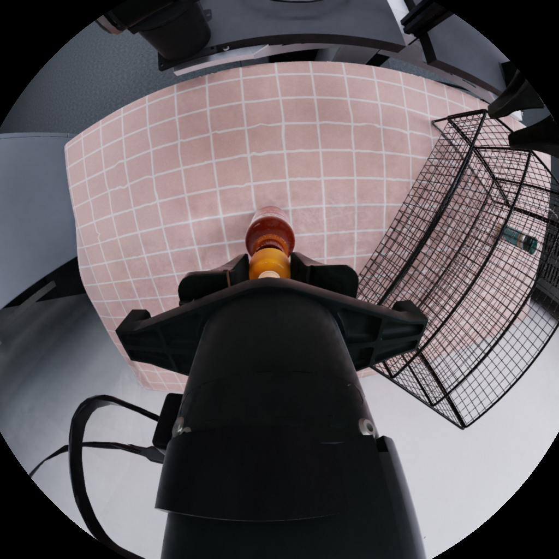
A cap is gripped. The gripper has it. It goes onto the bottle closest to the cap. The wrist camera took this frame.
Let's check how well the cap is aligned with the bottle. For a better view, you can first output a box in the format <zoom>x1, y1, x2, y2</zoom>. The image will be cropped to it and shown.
<zoom>220, 220, 320, 320</zoom>
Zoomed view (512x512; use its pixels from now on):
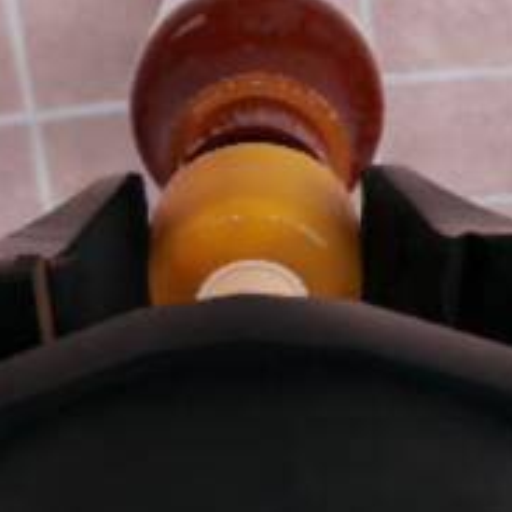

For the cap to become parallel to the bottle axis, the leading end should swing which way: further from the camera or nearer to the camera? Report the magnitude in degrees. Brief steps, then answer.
If it were straight, the cap would be seen about 23° from end-on
It's seen about 26° from end-on
Its tail end leans 26 - 23 = 3° further from the camera, so its leading end points nearer to the camera
So: Further, 3°

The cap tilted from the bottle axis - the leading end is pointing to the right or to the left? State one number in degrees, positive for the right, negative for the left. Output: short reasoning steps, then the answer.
Leading end at (254, 240)
10 mm back along its center line: (255, 271)
If it were straight, that would be at (253, 267)
The difference has a component of 1.5 px to the right
At about 6.97 px/mm, that's 1.5 / 6.97 = 0.2 mm
Its tail end leans asin(0.2 / 10) = 1° that way, so its leading end points to the left
So: -1

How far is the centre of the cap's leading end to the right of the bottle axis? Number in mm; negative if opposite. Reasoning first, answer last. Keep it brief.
Leading end at (254, 240), bottle at (254, 202)
Gap along the axis ≈ 4.5 mm
Pushed straight on, it lands at (255, 229)
Its miss has a component of 1.8 px to the right
Scale that way ≈ 6.48 px/mm
Offset = 1.8 / 6.48 = 0.3 mm
So: +0.3

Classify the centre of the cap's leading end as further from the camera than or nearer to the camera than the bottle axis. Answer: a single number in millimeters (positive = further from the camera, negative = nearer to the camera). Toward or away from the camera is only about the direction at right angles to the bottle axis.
+4.5

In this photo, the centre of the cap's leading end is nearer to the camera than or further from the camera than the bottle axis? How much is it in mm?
Further, 4.5 mm
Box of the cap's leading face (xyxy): [148, 141, 360, 332]
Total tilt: 4°
